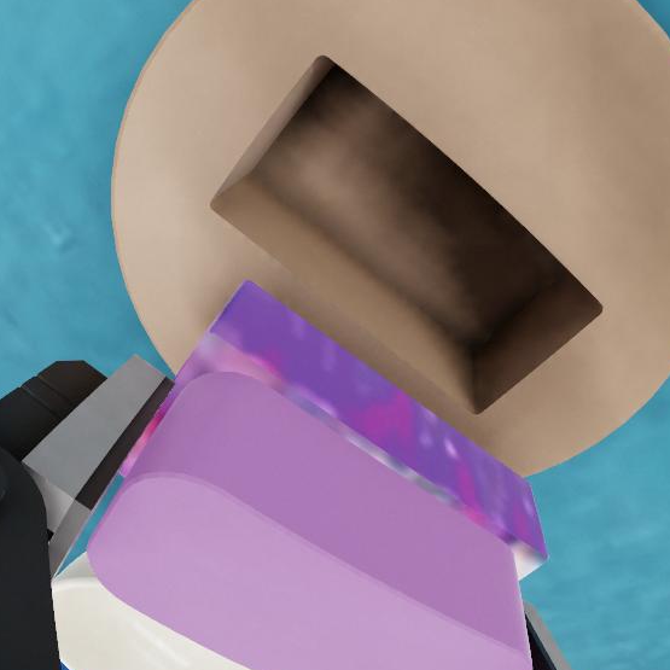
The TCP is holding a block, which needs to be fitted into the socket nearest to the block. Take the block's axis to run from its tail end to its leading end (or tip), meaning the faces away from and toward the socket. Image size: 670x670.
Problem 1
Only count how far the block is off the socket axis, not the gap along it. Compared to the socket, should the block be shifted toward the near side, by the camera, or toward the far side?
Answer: Toward the near side, 32.4 mm.

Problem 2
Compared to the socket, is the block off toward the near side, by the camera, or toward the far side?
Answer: Toward the far side, 32.4 mm.

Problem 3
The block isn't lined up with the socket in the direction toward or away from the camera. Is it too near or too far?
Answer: Too far

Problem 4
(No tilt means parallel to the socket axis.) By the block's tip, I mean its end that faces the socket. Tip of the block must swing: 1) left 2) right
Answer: 2

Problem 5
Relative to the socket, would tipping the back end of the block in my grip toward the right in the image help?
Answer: No

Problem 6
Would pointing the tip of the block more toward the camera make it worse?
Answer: No

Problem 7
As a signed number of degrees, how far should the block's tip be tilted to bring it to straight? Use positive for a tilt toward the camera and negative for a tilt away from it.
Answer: +5°

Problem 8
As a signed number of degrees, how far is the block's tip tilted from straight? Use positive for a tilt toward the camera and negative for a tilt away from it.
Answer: -5°

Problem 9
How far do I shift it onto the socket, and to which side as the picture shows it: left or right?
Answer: 3.6 mm to the right

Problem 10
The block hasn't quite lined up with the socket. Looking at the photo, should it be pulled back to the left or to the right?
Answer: It should be pulled back to the right.

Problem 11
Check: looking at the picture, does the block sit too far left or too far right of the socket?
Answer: Too far left
